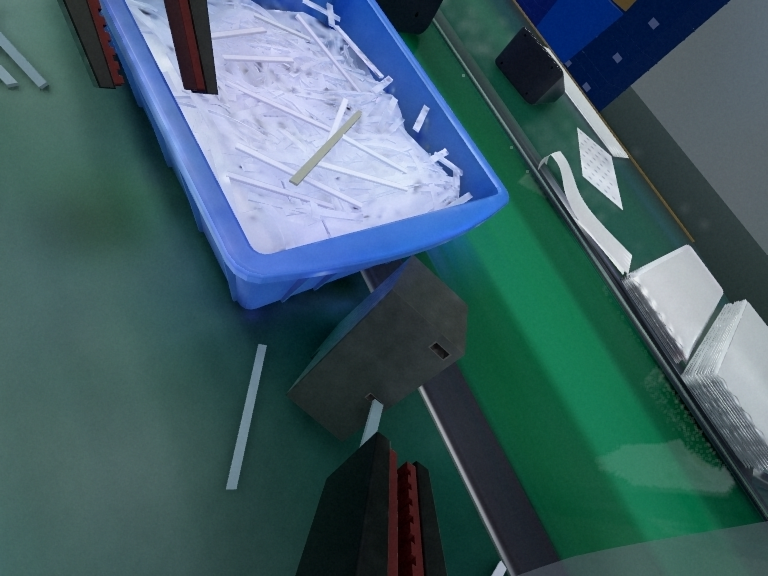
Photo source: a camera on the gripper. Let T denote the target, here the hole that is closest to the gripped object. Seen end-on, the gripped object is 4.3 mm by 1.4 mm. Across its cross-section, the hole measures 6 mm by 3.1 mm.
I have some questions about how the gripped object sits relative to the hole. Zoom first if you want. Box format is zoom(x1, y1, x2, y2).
zoom(330, 360, 430, 460)
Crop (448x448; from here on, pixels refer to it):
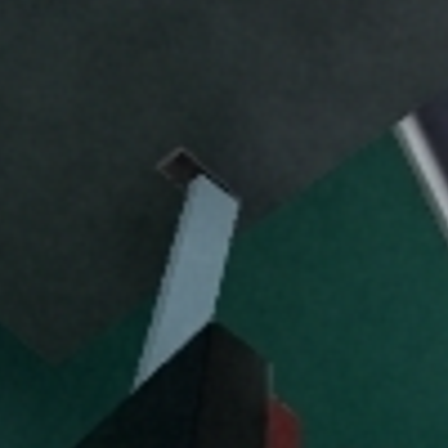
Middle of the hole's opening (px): (198, 182)
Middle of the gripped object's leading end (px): (215, 192)
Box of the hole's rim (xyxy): [161, 151, 235, 212]
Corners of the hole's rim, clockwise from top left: (161, 168), (182, 151), (235, 196), (213, 212)
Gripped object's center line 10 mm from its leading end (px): (190, 288)
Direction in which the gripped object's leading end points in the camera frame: [0.18, -0.44, 0.88]

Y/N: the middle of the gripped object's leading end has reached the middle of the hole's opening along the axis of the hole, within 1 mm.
Yes
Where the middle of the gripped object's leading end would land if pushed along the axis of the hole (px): (215, 190)

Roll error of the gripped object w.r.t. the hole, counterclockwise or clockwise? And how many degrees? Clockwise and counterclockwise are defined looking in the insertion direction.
Hard to tell from this view: somewhere between 6° clockwise and 24° counterclockwise. I'd look again from closer, or from another side.

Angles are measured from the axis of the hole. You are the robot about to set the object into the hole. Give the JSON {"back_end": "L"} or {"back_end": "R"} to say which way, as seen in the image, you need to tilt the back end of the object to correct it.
{"back_end": "L"}

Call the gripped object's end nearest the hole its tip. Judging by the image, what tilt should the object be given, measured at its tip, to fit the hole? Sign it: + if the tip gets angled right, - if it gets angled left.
5°

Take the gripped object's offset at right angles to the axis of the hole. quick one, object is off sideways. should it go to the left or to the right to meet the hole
to the left
